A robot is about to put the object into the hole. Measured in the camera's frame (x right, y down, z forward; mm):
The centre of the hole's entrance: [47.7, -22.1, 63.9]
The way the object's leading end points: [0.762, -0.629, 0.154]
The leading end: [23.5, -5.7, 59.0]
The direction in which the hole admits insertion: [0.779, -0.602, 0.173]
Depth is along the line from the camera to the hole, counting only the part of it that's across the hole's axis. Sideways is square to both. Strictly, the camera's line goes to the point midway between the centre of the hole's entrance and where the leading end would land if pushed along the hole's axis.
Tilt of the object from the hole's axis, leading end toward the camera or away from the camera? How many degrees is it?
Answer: toward, 1 degree

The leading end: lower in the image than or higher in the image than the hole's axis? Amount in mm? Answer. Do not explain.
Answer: higher, 1.9 mm

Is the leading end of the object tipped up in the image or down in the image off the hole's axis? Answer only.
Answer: up
